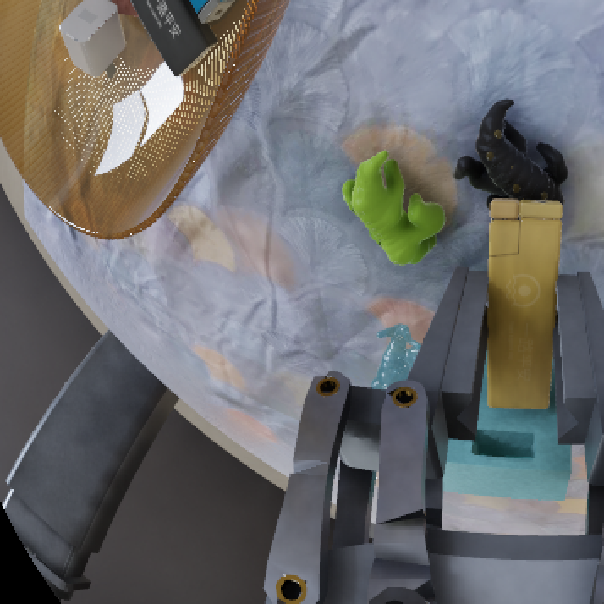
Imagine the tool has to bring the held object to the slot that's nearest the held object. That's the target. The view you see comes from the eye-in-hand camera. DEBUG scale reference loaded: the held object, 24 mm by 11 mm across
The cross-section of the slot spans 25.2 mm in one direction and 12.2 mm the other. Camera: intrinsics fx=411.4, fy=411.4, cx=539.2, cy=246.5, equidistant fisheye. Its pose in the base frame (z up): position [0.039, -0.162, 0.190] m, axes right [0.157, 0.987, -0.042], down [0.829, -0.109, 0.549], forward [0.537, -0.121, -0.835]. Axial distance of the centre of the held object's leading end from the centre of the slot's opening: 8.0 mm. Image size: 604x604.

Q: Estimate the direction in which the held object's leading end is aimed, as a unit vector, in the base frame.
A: [0.92, -0.19, 0.35]

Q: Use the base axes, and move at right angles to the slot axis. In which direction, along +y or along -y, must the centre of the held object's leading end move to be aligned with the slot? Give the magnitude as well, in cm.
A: 0.41 cm -y

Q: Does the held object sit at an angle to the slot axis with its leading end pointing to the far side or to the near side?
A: Near side

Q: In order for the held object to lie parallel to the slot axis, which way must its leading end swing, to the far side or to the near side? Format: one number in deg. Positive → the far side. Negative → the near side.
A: 20

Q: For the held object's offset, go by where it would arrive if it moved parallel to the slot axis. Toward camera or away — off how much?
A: 14.9 mm away from the camera.

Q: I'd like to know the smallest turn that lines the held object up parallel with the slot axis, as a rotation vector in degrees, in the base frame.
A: [4, 20, 0]

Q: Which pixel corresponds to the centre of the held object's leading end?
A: (518, 402)

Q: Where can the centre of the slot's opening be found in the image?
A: (504, 444)

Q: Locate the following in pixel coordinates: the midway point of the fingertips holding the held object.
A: (521, 299)

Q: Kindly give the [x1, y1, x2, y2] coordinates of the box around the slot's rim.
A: [470, 428, 537, 459]

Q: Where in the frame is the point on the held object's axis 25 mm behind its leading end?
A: (520, 348)

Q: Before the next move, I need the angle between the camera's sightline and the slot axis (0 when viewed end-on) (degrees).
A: 29

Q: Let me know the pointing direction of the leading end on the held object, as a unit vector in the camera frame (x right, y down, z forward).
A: [-0.05, 0.97, 0.23]

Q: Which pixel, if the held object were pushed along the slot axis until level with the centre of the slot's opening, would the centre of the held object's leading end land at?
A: (518, 413)
